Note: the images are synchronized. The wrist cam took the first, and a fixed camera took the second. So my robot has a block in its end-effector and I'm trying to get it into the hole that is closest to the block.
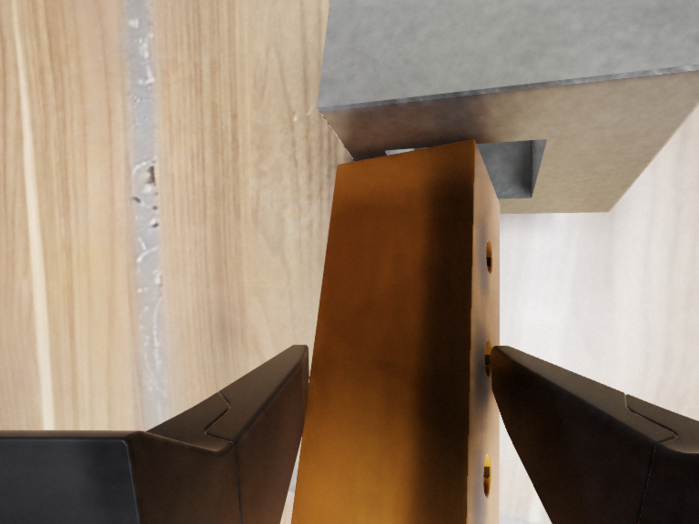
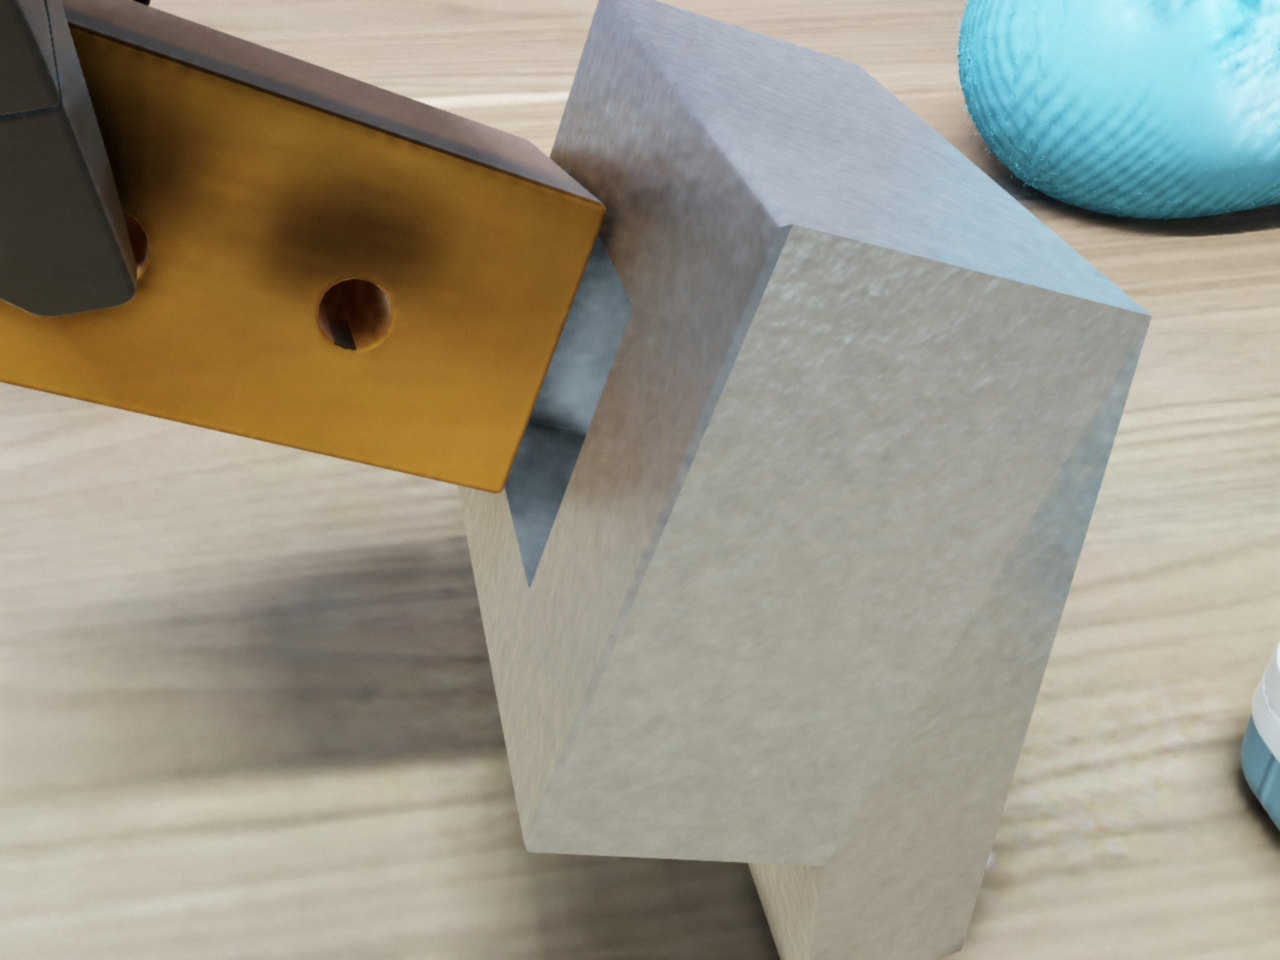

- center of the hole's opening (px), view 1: [465, 176]
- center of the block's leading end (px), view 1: [422, 184]
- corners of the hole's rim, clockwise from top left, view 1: [384, 150], [547, 139], [531, 198], [410, 201]
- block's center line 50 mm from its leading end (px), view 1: [412, 345]
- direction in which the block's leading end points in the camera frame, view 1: [0.11, -0.95, 0.28]
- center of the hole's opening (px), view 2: [549, 371]
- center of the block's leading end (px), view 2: [518, 307]
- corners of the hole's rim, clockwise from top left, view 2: [567, 168], [633, 307], [529, 590], [487, 417]
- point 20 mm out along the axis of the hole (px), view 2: [397, 341]
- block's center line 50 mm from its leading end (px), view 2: [135, 195]
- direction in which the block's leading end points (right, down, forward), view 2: [0.88, 0.21, 0.42]
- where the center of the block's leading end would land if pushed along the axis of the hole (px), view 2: [538, 311]
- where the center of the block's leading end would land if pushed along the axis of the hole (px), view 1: [423, 175]
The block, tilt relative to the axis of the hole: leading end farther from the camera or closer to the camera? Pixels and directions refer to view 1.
farther
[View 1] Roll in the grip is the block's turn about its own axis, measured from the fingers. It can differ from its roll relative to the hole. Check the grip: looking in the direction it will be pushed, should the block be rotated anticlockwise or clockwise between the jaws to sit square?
It should be rotated clockwise between the jaws.
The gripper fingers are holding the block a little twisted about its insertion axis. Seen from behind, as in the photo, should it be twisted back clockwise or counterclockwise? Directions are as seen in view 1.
Clockwise
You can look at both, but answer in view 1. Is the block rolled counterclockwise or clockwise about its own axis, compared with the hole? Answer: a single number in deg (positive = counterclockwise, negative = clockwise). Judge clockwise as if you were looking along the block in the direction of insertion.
10
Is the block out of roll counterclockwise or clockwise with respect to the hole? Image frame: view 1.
counterclockwise
